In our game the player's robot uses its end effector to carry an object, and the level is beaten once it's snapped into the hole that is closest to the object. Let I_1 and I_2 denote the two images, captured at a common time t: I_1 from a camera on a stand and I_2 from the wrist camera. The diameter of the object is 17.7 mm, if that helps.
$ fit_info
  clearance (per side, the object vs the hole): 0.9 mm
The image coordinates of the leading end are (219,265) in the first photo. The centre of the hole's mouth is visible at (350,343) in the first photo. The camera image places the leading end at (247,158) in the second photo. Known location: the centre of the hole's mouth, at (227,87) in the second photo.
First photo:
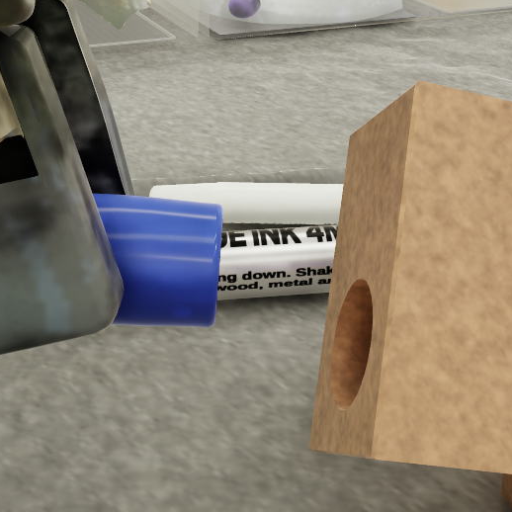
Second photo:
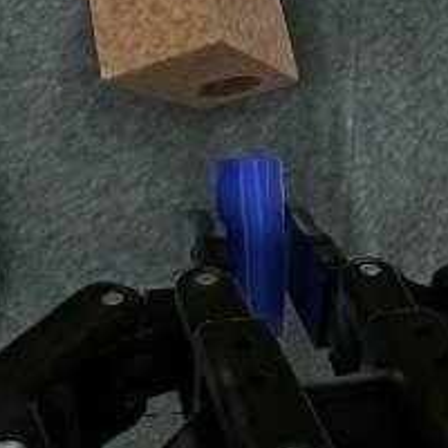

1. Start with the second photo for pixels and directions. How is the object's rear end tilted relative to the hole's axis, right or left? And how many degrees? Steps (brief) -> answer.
Leading end at (247,158)
30 mm back along its center line: (252,274)
If it were straight, that would be at (268,274)
The difference has a component of 15.8 px left
At about 3.9 px/mm, that's 15.8 / 3.9 = 4.1 mm
Its rear end leans asin(4.1 / 30) = 8° that way, so its leading end points right
Answer: Left, 8°
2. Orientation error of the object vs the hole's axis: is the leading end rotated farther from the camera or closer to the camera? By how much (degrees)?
Closer, 8°
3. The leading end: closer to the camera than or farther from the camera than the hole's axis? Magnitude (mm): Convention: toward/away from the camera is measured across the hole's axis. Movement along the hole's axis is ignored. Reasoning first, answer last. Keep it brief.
The second photo: leading end at (247,158), hole at (227,87)
The first photo: leading end at (219,265), hole at (350,343)
Let g be the gap along the axis, d the offset away from the second photo's camera, and s the offset to the right in the second photo
s ≈ 1.6 mm
In the second photo it looks 18.7 mm out along the axis: 0.97 g + 0.25 d = 18.7
In the first photo it looks -8.0 mm across the axis (down is positive): 0.96 d + 0.28 s = -8.0
Solving: g = 21.5 mm, d = -8.8 mm
Answer: Closer, 8.8 mm
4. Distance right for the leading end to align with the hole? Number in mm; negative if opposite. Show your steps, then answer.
Leading end at (247,158), hole at (227,87)
Gap along the axis ≈ 21.6 mm
Pushed straight in, it lands at (231,77)
Its miss has a component of 6.0 px right
Scale that way ≈ 3.71 px/mm
Offset = 6.0 / 3.71 = 1.6 mm
Answer: -1.6
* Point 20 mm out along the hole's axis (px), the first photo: (216,324)
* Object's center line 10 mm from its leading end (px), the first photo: (145,261)
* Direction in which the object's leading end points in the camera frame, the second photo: [-0.05, -1.00, -0.02]
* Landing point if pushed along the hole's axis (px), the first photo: (366,289)
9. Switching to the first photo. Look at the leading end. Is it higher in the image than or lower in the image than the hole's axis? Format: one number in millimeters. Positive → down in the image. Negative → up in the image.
-8.1
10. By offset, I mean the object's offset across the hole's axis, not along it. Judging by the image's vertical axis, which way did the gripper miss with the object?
Up
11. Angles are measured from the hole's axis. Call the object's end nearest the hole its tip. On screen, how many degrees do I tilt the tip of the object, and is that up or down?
6°, down
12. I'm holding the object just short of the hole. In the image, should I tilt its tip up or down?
Down
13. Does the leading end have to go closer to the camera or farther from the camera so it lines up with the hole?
Farther
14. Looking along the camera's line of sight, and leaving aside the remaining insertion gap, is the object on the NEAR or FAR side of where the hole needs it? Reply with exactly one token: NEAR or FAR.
NEAR
